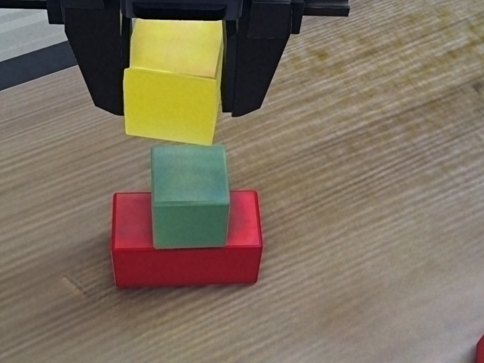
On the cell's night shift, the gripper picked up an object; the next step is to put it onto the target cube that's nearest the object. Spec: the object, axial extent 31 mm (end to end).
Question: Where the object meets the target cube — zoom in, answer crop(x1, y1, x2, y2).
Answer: crop(70, 0, 350, 280)
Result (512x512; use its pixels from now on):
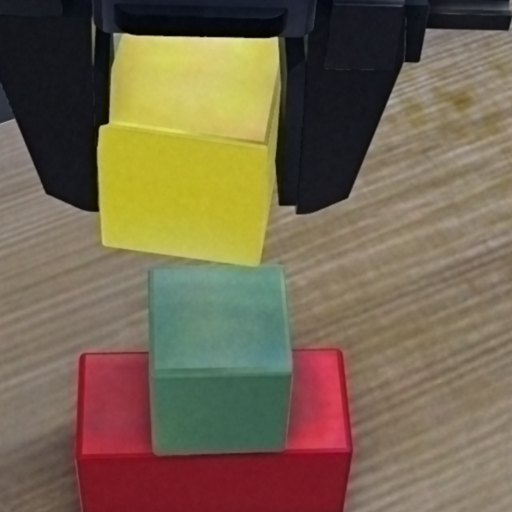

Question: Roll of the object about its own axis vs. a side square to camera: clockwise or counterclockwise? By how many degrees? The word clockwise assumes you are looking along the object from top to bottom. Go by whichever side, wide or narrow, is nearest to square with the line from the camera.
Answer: 8.3 deg clockwise

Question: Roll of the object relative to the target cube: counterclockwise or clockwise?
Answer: Clockwise

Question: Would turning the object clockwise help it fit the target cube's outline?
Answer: No.

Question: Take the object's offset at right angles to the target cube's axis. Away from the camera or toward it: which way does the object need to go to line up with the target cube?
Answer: toward

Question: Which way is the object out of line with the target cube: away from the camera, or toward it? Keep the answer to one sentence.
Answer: It is out of line away from the camera.

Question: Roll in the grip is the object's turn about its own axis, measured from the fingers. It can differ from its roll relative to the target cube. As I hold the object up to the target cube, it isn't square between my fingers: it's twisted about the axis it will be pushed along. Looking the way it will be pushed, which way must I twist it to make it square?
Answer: Counterclockwise

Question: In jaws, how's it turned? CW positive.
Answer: +10.1°

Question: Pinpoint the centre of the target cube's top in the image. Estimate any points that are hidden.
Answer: [219, 316]

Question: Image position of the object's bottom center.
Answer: [193, 201]

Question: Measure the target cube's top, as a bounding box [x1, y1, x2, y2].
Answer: [147, 260, 294, 375]

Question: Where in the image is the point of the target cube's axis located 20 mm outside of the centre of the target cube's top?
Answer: [220, 252]

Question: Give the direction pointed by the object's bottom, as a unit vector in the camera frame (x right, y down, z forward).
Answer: [-0.09, 0.61, 0.79]

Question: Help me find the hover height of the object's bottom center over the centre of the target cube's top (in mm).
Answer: 33.4

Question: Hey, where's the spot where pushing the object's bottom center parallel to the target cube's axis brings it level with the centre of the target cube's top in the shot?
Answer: [193, 312]

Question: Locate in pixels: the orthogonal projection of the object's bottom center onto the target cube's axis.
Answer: [221, 204]

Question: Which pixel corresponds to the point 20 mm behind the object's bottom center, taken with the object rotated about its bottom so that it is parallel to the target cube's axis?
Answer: [192, 122]
